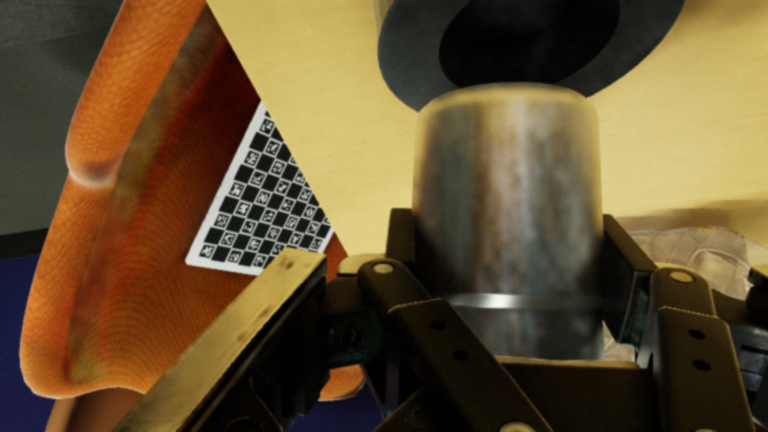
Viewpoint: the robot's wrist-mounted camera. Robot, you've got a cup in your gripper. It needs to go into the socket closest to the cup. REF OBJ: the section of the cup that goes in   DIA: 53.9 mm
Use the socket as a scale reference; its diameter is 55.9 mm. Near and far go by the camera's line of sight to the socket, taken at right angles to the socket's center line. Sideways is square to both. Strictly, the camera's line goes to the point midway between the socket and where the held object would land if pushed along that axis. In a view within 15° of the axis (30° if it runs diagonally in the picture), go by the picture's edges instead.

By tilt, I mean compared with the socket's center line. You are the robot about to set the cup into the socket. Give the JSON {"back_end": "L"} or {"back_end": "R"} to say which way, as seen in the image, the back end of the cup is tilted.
{"back_end": "L"}
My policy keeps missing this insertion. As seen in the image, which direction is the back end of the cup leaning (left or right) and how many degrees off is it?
Left, 13 degrees
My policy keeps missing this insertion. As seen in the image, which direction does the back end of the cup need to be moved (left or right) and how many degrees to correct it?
Right, 13 degrees
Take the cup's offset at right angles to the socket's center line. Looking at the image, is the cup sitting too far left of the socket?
Yes
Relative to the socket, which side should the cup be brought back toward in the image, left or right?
Right
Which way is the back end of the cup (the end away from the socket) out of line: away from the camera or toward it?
Away from the camera
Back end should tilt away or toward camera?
toward
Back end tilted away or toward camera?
away
